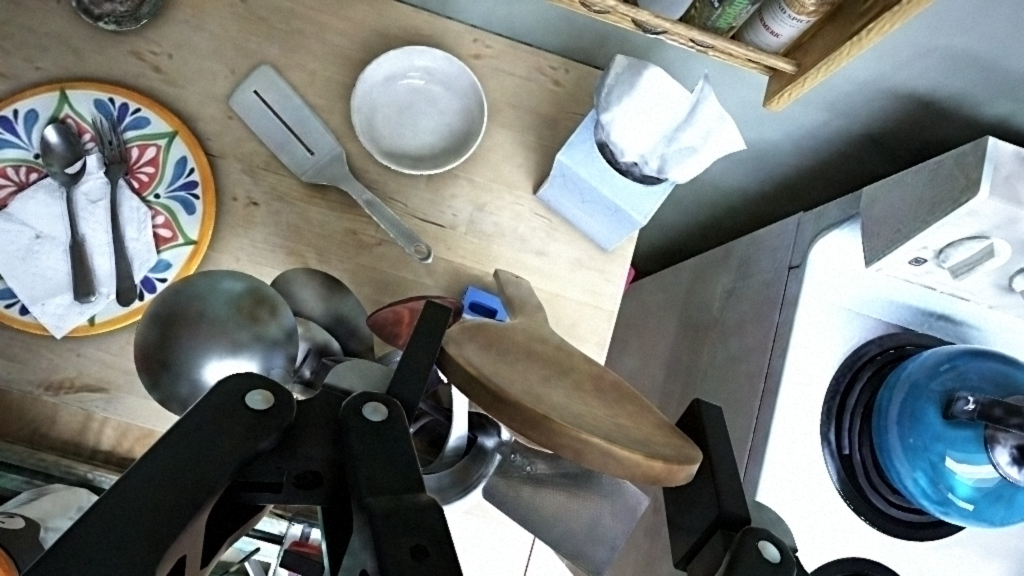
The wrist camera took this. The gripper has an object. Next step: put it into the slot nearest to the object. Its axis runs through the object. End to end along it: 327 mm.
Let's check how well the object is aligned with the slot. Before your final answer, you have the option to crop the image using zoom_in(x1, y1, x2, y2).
zoom_in(430, 210, 570, 350)
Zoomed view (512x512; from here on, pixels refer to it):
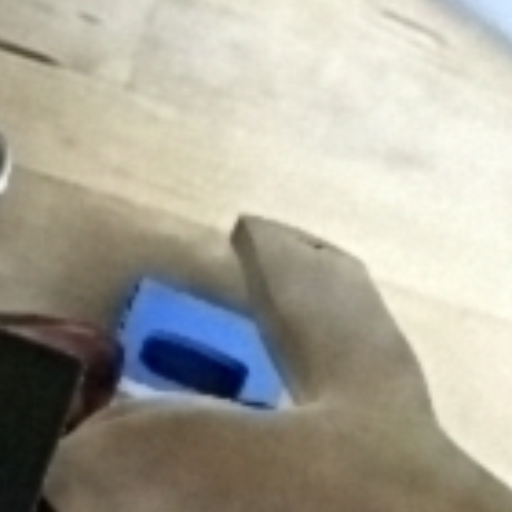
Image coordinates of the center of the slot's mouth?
(193, 364)
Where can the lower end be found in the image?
(296, 249)
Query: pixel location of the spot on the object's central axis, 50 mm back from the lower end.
(311, 278)
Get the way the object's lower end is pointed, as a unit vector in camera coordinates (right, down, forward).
[-0.05, -0.11, 0.99]
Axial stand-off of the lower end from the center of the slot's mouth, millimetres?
Can't tell exactly when looking along the axis: probably 173 to 240 mm. A side view would settle it.
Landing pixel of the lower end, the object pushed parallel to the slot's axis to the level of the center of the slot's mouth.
(191, 363)
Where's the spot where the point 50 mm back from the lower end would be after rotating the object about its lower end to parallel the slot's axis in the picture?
(335, 207)
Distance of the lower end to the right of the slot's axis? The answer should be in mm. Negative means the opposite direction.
-0.6
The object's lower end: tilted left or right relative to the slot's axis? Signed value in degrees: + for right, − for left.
+5
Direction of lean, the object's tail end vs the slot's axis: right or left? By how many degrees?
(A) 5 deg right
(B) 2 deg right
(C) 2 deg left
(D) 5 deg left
D
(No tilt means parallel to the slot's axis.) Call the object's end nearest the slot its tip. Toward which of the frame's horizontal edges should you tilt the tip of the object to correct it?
Toward the bottom edge
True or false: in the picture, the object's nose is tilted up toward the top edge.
True
